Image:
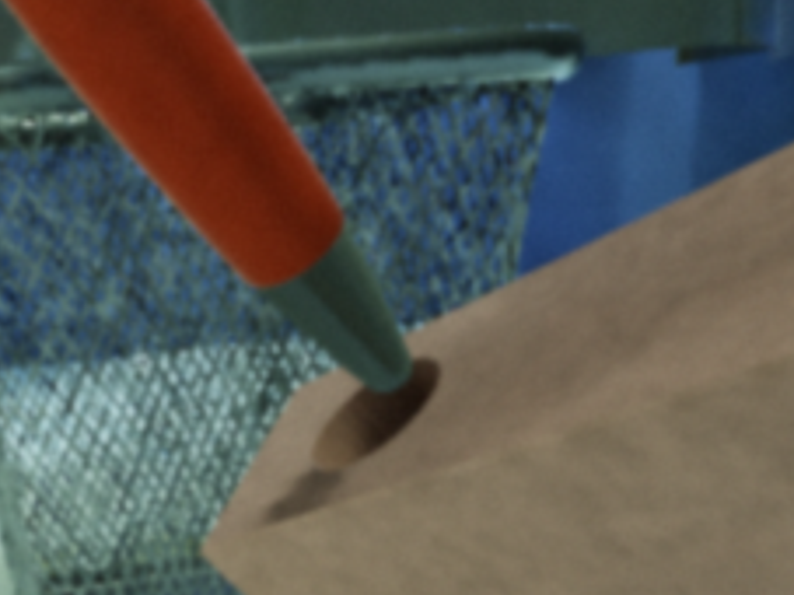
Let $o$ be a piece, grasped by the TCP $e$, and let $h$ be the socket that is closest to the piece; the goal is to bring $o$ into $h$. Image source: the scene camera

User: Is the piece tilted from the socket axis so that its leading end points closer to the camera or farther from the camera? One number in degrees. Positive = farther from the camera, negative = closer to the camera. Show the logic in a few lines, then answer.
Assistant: If it were straight, the piece would be seen about 70° from end-on
It's seen about 55° from end-on
Its rear end leans 70 - 55 = 15° closer to the camera, so its leading end points farther from the camera
Final answer: 15
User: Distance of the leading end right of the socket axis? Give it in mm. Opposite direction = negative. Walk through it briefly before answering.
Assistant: Leading end at (393, 377), socket at (372, 413)
Gap along the axis ≈ 1.9 mm
Pushed straight in, it lands at (407, 391)
Its miss has a component of 39.9 px right
Scale that way ≈ 10.95 px/mm
Offset = 39.9 / 10.95 = 3.6 mm
Final answer: 3.6
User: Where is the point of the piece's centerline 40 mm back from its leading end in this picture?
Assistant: (131, 35)
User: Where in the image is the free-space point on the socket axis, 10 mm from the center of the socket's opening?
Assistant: (301, 341)
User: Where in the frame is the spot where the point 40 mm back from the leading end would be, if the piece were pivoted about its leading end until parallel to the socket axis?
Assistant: (91, 64)
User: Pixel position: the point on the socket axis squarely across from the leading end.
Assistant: (359, 399)
